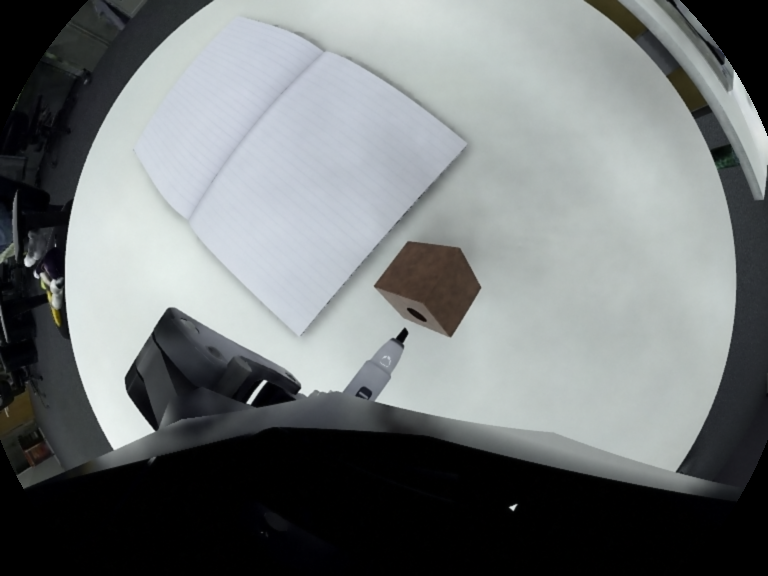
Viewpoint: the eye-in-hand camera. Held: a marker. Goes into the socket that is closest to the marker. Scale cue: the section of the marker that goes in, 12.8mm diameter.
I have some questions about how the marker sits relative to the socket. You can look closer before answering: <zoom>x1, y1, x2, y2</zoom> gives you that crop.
<zoom>330, 290, 450, 410</zoom>
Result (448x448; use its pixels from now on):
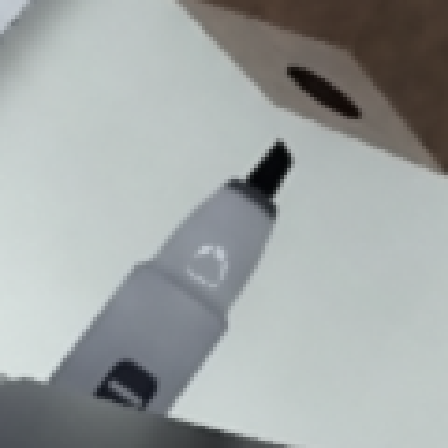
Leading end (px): (287, 148)
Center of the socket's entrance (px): (324, 92)
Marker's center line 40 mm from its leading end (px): (129, 367)
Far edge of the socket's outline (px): (318, 101)
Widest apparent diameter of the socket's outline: 89 px
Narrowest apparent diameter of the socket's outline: 22 px
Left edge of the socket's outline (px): (287, 67)
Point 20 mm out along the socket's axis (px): (250, 198)
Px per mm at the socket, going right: 6.4
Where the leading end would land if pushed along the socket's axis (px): (328, 89)
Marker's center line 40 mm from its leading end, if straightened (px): (130, 368)
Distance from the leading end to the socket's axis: 3.0 mm
